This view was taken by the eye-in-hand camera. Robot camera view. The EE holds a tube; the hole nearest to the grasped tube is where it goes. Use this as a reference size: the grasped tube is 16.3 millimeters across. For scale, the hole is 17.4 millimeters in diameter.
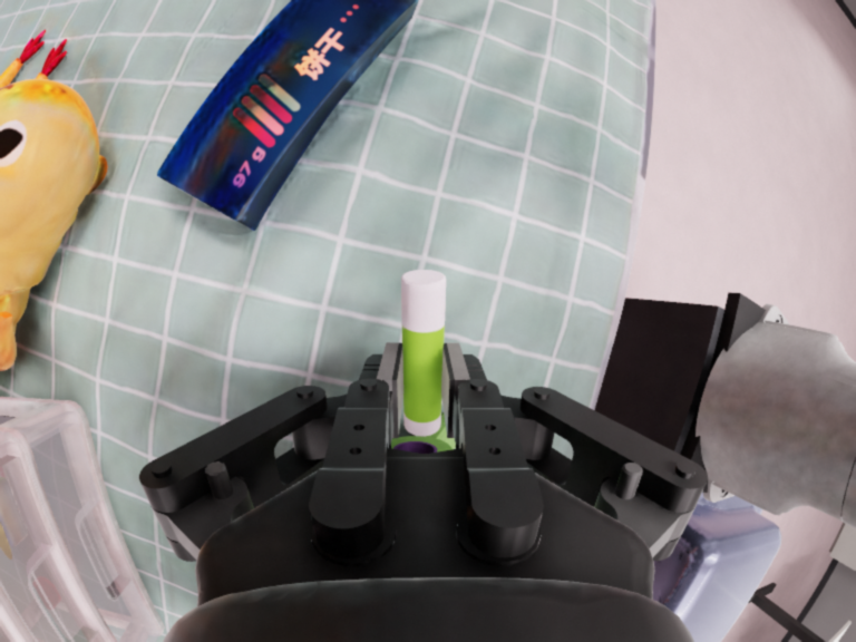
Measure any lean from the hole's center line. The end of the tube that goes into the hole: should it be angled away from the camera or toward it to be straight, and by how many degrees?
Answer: Toward the camera, 20°
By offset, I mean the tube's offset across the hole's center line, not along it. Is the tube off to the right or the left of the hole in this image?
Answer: The right
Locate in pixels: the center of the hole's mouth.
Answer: [414, 449]
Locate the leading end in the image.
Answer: [422, 425]
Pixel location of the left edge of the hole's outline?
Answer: [395, 449]
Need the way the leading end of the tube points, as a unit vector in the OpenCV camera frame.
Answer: [-0.01, 0.90, 0.44]
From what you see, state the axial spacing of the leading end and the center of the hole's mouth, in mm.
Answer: 12 mm
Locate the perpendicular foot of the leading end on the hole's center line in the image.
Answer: [414, 426]
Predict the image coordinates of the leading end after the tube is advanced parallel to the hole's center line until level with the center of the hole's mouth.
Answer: [422, 448]
